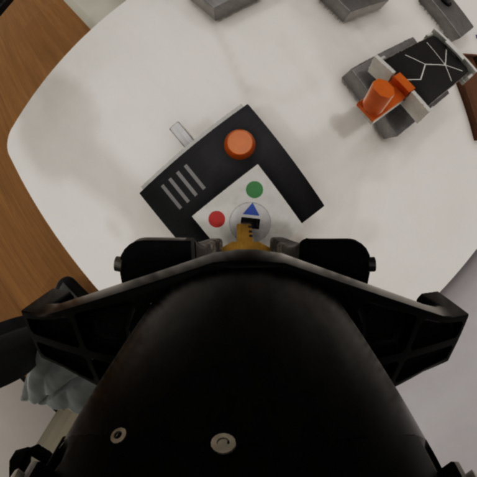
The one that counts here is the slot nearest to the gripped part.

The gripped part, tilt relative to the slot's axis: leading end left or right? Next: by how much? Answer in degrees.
left, 1°
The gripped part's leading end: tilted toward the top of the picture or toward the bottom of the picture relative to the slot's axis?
up
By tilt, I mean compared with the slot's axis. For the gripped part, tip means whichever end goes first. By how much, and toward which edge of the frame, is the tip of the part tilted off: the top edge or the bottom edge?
20° toward the top edge
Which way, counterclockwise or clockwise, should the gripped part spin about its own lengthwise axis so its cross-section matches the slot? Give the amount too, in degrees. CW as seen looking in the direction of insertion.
clockwise, 6°
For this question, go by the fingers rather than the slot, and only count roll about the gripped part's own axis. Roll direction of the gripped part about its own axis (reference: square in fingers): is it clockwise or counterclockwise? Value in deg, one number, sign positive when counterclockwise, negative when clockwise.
-1
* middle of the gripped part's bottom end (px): (243, 224)
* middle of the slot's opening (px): (250, 223)
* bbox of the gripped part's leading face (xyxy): [237, 222, 250, 226]
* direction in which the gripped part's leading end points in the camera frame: [-0.02, -0.56, 0.83]
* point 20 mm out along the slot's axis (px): (251, 228)
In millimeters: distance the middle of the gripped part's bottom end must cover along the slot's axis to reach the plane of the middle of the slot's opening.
Hard to tell when looking along the axis: about 0 to 9 mm. A side view would help.
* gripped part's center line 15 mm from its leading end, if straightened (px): (244, 229)
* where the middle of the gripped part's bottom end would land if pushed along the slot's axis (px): (243, 222)
